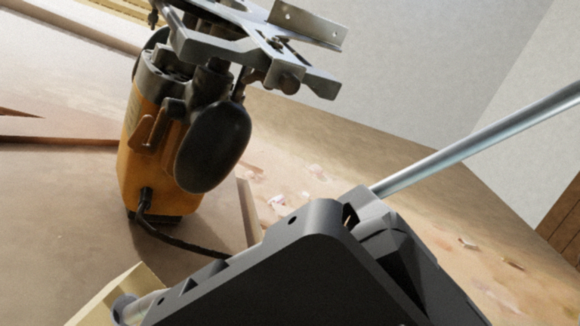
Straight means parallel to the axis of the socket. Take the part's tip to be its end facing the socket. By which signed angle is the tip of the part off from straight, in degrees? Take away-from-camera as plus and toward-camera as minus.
-6.7°

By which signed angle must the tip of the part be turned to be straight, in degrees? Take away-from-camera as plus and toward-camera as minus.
+6.7°

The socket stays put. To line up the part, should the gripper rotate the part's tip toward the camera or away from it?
Rotate the tip 6.7° away from the camera.

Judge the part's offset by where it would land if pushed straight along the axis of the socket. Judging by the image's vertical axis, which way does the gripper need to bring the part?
Up

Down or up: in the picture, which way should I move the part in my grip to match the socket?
up

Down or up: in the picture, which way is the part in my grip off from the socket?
down
